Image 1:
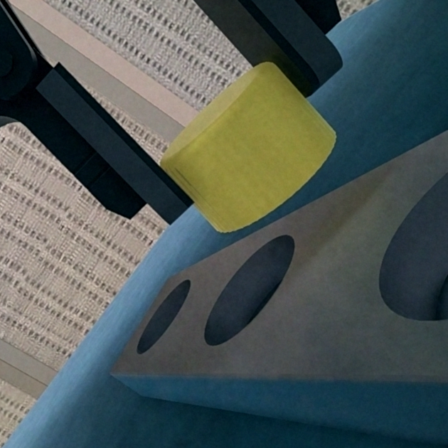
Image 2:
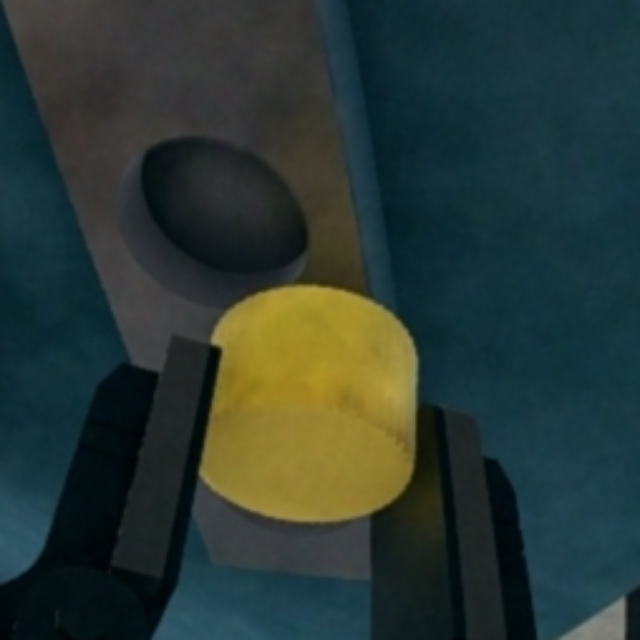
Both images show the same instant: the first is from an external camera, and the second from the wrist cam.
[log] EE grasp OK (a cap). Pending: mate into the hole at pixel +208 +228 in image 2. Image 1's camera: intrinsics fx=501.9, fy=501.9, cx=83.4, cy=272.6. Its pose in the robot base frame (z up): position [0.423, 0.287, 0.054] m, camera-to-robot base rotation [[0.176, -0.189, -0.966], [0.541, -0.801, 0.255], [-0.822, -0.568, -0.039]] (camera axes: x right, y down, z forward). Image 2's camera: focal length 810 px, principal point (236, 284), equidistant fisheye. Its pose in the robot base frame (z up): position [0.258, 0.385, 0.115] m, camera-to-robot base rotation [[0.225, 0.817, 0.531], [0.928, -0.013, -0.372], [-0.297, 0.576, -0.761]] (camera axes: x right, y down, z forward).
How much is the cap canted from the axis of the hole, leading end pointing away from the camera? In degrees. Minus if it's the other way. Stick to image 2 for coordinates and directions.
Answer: -5

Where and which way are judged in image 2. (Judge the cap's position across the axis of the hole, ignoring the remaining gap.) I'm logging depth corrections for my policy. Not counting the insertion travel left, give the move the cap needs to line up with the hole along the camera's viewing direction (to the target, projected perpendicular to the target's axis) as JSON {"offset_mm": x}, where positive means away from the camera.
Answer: {"offset_mm": -4}

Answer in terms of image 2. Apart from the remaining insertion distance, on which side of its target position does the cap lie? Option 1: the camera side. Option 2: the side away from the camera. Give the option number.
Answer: 2
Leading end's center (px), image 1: (271, 182)
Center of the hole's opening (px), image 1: (246, 289)
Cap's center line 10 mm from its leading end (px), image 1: (240, 148)
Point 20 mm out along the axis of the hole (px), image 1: (176, 241)
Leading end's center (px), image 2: (313, 357)
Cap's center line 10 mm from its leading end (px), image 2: (307, 412)
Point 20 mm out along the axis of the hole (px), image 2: (161, 305)
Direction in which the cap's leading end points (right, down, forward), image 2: [0.15, -0.70, 0.70]
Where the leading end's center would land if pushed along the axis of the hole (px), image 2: (331, 307)
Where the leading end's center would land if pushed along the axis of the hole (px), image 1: (317, 214)

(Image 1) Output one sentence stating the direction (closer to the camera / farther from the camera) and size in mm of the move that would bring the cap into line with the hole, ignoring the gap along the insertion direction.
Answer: Move it 5 mm farther from the camera.
